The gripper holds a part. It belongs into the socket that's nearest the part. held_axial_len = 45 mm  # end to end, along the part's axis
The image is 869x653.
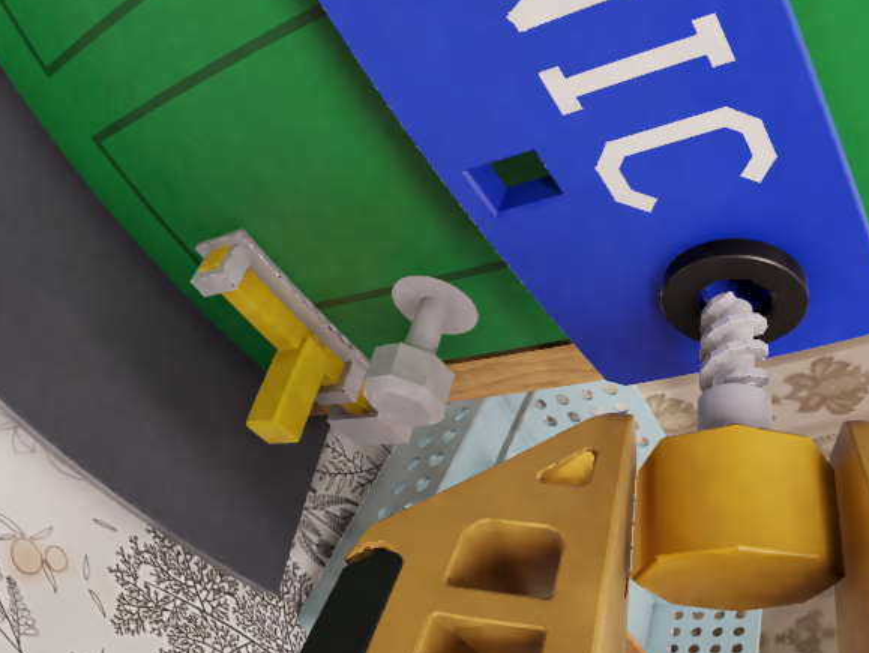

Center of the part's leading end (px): (733, 308)
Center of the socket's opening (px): (734, 306)
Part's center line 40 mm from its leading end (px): (737, 549)
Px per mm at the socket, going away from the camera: 3.9
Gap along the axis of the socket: 2.7 mm
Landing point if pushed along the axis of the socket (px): (733, 295)
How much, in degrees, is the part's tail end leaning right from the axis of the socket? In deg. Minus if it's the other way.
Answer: 1
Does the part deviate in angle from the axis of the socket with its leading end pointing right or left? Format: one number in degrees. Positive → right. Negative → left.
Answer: -1
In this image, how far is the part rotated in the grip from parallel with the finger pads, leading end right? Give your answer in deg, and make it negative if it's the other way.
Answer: 0
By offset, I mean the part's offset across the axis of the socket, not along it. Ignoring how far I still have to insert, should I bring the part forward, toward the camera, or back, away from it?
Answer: I should bring it back.
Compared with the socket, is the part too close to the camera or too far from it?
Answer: Too close
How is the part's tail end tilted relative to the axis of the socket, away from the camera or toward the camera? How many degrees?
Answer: 0°
